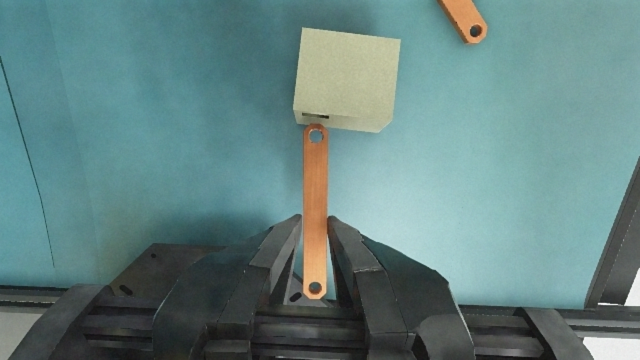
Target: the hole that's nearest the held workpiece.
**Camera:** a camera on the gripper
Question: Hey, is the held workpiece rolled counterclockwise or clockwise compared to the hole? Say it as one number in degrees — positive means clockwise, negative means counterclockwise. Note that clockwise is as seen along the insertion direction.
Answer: 1
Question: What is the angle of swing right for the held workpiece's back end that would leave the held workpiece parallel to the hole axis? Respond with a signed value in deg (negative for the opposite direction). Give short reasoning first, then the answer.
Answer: Leading end at (315,123)
50 mm back along its center line: (315,210)
If it were straight, that would be at (305,211)
The difference has a component of 9.3 px right
At about 1.74 px/mm, that's 9.3 / 1.74 = 5.3 mm
Its back end leans asin(5.3 / 50) = 6° that way, so its leading end points left
Final answer: -6
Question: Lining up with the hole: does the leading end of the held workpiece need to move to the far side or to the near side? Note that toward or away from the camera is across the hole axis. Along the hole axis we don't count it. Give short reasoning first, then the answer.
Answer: Leading end at (315,123), hole at (315,115)
Gap along the axis ≈ 2.4 mm
Pushed straight in, it lands at (316,119)
Its miss has a component of 3.8 px to the far side
Scale that way ≈ 0.47 px/mm
Offset = 3.8 / 0.47 = 8.1 mm
Final answer: near side
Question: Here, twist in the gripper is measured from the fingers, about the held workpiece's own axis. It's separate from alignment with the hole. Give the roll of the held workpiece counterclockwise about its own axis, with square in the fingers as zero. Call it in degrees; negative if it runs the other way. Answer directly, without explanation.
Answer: -3
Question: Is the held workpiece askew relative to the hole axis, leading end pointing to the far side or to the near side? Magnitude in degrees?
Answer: near side, 8 degrees
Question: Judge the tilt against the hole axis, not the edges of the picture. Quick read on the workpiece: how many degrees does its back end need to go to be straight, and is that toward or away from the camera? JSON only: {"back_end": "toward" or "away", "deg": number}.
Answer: {"back_end": "toward", "deg": 8}
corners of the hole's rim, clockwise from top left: (301,112), (329,115), (328,118), (302,115)
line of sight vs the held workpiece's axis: 85 degrees
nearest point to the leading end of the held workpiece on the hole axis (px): (315,120)
